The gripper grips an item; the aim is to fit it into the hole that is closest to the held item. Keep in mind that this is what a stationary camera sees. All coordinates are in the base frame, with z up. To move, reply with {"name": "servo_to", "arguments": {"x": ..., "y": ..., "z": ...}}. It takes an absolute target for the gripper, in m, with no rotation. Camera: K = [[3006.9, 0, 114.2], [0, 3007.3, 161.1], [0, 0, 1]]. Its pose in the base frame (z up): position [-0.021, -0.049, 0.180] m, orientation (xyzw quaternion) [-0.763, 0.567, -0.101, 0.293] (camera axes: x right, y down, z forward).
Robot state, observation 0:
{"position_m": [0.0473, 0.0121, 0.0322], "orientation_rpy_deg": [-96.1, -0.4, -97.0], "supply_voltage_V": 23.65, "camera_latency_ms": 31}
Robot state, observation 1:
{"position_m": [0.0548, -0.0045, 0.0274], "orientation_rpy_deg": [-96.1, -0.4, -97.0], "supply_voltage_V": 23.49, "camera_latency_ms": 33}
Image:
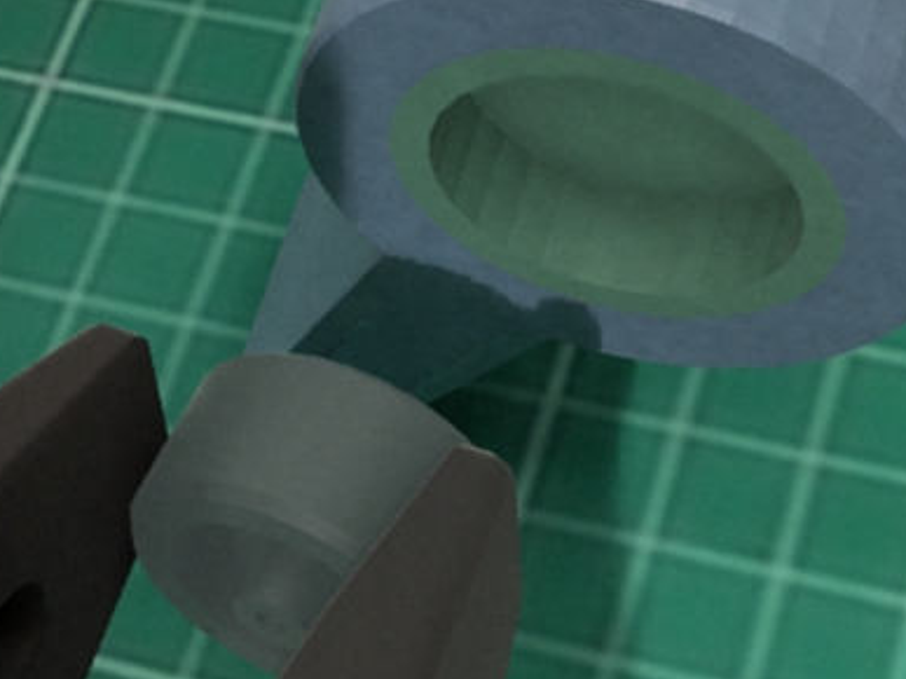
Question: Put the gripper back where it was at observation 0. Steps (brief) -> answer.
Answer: Now at [0.0548, -0.0045, 0.0274]
Move by [-0.0075, 0.0166, 0.0048]
x: 0.0548 - 0.0075 = 0.0473
y: -0.0045 + 0.0166 = 0.0121
z: 0.0274 + 0.0048 = 0.0322
=> {"name": "servo_to", "arguments": {"x": 0.0473, "y": 0.0121, "z": 0.0322}}
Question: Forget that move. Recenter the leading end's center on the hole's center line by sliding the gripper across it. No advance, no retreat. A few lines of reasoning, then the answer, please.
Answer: Now at [0.0548, -0.0045, 0.0274]
Move by [0.0002, -0.0107, 0.0017]
x: 0.0548 + 0.0002 = 0.0550
y: -0.0045 - 0.0107 = -0.0152
z: 0.0274 + 0.0017 = 0.0291
=> {"name": "servo_to", "arguments": {"x": 0.0550, "y": -0.0152, "z": 0.0291}}
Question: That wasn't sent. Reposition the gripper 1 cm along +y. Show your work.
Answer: Now at [0.0548, -0.0045, 0.0274]
Move by [0.0000, 0.0100, 0.0000]
x: 0.0548 + 0.0000 = 0.0548
y: -0.0045 + 0.0100 = 0.0055
z: 0.0274 + 0.0000 = 0.0274
=> {"name": "servo_to", "arguments": {"x": 0.0548, "y": 0.0055, "z": 0.0274}}
